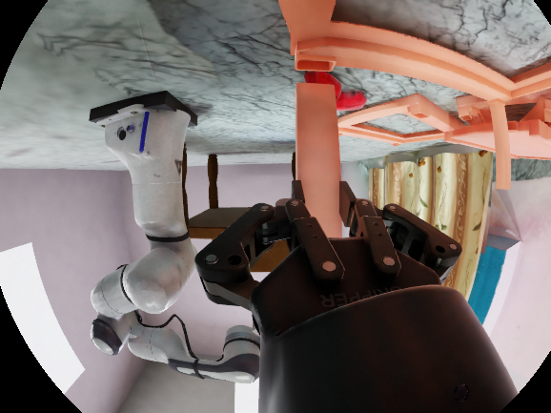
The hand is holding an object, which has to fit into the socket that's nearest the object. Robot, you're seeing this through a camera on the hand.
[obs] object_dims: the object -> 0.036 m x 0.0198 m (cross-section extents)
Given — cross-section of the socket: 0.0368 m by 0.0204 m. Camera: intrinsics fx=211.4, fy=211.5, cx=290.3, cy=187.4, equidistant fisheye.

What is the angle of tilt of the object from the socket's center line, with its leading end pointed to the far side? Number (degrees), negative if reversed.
10

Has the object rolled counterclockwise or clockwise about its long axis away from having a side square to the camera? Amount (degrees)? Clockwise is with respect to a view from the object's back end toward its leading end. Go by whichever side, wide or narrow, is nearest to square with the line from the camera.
Clockwise, 10°

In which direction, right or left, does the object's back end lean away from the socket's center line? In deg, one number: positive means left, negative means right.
0

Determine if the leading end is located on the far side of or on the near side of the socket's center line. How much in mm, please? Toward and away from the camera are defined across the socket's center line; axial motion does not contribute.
Near side, 7.3 mm

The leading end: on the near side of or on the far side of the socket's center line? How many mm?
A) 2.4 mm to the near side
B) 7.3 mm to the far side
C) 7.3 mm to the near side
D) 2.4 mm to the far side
C

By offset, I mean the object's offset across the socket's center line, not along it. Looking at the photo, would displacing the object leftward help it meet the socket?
No

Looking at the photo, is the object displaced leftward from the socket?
Yes
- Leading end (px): [314, 89]
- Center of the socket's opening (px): [315, 65]
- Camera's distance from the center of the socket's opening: 23.0 cm
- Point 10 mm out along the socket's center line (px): [315, 73]
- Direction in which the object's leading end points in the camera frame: [0.00, -0.99, 0.12]
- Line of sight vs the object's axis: 57°
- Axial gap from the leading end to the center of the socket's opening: 31.0 mm
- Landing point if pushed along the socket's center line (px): [312, 62]
